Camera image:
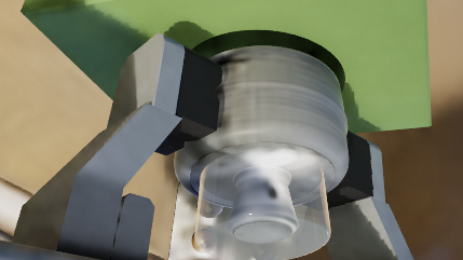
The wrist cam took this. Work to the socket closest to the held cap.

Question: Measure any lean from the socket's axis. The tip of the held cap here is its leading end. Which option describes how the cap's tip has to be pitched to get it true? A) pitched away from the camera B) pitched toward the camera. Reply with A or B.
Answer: B
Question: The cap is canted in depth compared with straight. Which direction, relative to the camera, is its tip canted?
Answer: Away from the camera
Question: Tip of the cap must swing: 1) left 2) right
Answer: 2
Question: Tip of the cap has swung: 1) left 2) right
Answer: 1
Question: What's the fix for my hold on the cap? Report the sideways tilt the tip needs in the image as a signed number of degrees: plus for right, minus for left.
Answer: 4°
